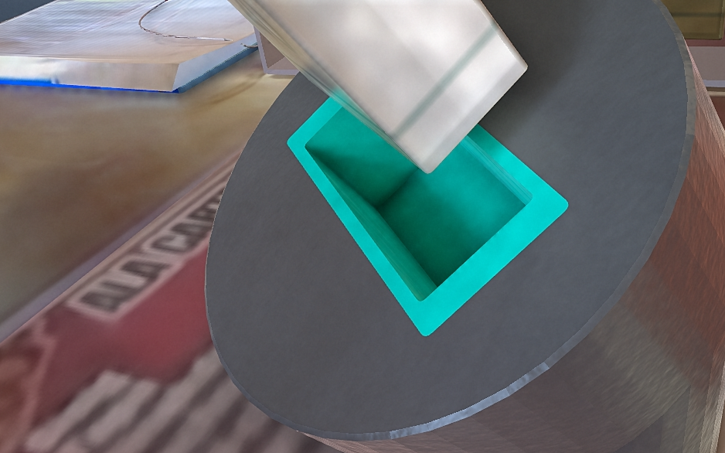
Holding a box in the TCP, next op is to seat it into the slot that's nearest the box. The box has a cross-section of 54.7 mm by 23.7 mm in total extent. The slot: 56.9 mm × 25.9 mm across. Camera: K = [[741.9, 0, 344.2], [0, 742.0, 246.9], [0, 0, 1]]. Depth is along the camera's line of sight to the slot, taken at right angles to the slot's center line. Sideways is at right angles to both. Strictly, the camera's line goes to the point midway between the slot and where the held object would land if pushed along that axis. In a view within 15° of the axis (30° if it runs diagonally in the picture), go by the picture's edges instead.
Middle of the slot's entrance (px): (401, 167)
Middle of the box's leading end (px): (401, 74)
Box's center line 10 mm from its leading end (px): (370, 39)
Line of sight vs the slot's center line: 49°

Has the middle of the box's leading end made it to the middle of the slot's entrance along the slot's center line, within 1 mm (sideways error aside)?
No
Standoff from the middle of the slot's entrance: 9.5 mm
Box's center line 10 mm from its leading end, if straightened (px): (372, 40)

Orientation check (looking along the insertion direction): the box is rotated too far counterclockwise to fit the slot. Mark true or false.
True

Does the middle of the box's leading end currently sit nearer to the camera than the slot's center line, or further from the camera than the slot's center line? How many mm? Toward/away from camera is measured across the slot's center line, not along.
8.6 mm further

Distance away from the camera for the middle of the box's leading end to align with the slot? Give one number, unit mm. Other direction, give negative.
-8.6

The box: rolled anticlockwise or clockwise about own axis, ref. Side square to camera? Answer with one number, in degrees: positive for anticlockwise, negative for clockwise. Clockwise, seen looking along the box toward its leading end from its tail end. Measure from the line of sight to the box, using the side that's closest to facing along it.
9

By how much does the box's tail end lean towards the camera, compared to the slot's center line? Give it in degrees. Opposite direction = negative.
-4
